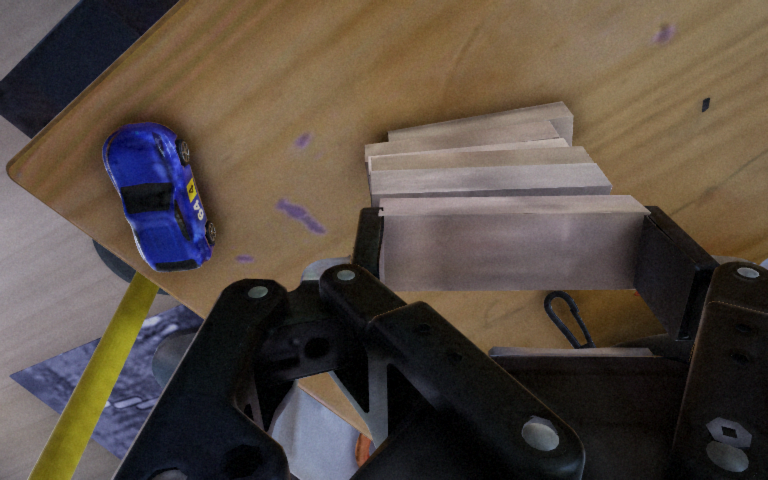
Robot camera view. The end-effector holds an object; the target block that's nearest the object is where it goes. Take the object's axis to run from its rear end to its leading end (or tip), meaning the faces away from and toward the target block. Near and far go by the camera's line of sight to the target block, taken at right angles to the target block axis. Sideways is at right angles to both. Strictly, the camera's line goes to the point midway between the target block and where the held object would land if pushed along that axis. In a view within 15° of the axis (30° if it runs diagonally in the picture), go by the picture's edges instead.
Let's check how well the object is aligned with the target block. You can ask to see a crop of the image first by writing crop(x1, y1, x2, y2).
crop(260, 0, 710, 450)
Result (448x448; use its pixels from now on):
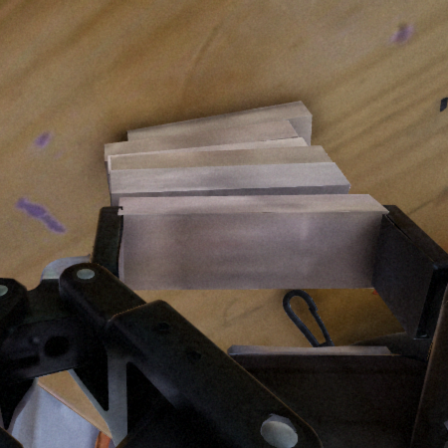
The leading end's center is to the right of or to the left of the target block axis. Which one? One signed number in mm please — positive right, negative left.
3
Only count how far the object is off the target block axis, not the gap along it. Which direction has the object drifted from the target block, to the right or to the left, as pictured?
It has drifted to the right.
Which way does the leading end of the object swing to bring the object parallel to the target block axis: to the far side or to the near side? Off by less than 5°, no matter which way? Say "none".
Near side
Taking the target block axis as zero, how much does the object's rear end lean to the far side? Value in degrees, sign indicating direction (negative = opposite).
-14
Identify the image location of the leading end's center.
(240, 232)
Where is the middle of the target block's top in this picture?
(227, 221)
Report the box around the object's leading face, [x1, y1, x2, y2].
[119, 193, 368, 268]
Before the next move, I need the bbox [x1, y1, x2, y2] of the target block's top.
[109, 183, 352, 256]
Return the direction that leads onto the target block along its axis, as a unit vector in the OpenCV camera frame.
[-0.05, -0.60, 0.80]
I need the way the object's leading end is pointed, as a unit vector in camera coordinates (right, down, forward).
[0.02, -0.40, 0.92]
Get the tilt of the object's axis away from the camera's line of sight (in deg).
25
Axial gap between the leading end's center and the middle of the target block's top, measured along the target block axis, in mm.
7 mm
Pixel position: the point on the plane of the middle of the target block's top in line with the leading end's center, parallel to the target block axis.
(235, 218)
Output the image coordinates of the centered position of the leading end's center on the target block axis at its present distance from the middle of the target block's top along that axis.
(232, 235)
